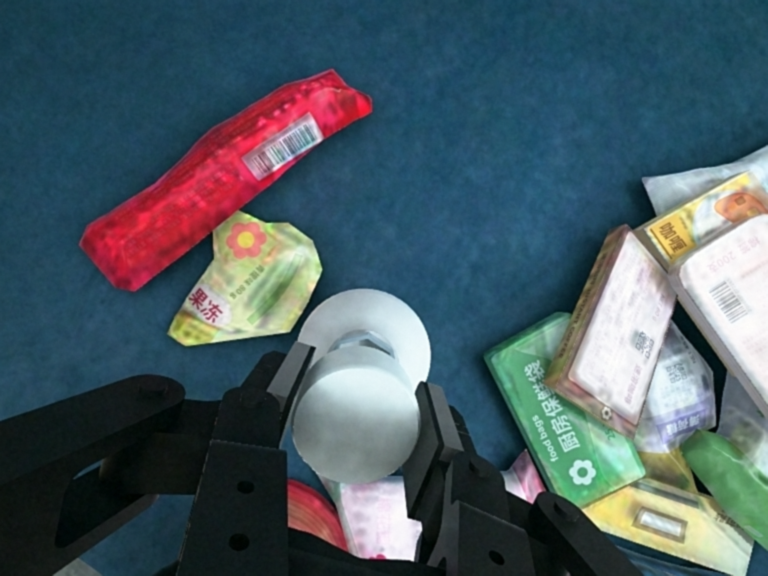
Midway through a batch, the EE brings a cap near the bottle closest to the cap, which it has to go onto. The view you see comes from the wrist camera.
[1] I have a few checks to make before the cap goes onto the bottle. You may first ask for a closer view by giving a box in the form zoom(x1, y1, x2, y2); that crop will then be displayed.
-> zoom(270, 330, 450, 510)
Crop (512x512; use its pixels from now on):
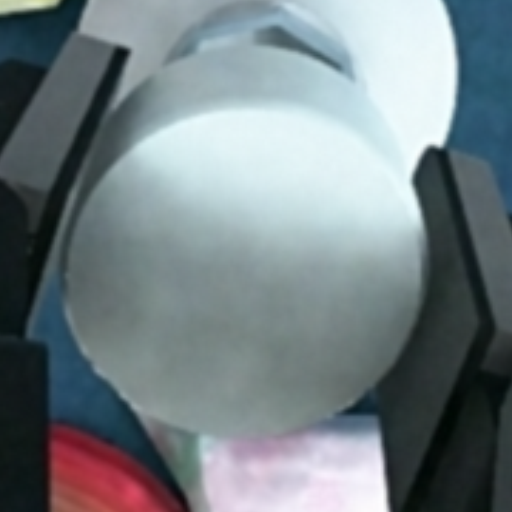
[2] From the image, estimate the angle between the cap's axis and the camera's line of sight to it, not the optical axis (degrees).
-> 24.7°
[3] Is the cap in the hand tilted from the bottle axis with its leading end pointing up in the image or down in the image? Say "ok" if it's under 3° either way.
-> Up
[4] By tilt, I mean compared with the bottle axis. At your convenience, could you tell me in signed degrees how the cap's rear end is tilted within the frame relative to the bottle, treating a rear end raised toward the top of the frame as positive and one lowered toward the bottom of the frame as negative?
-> -10.6°
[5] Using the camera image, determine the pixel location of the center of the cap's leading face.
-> (247,201)
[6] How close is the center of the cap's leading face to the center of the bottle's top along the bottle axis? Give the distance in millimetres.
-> Can't tell exactly when looking along the axis: roughly 27 to 45 mm. A look from the side would help.
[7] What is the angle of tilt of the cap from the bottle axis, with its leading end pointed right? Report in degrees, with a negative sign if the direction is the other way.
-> -1.4
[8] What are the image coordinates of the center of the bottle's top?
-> (259,124)
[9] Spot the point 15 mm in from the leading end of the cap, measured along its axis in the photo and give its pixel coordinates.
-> (245,267)
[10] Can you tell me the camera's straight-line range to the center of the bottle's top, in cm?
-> 16.4 cm
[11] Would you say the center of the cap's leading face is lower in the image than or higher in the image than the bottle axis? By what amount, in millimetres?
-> Lower, 3 mm
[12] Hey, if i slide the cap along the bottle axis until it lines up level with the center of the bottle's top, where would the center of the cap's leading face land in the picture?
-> (255,145)
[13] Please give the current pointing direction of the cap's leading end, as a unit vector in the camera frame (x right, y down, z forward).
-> [-0.05, -0.16, 0.98]
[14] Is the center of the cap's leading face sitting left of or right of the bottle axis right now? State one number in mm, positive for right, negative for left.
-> -1
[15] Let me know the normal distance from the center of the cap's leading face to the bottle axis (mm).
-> 3 mm
